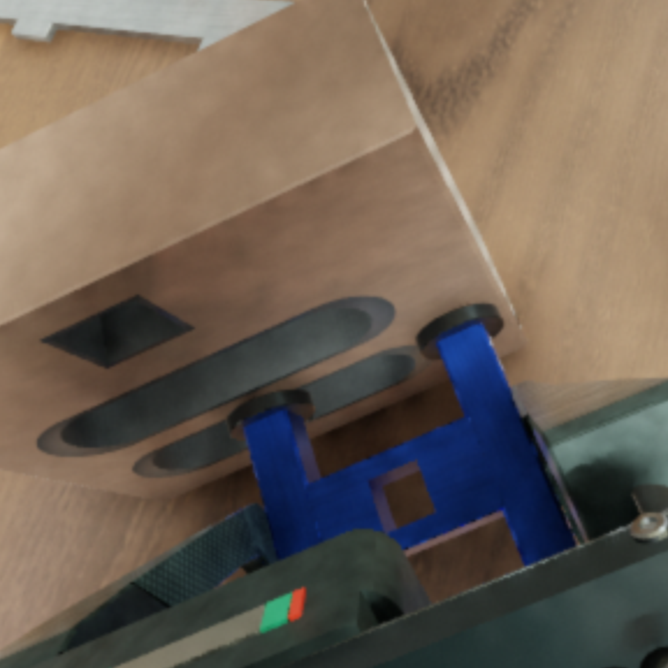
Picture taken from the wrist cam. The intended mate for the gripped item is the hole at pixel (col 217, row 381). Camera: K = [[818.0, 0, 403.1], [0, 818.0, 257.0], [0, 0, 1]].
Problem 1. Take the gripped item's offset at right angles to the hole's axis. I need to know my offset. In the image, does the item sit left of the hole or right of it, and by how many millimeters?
Right of it, 34 mm
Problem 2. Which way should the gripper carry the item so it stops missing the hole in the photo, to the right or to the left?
It should carry it to the left.
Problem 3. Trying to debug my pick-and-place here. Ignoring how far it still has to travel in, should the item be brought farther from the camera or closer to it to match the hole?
Closer
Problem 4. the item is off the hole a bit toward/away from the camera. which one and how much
away, 13 mm
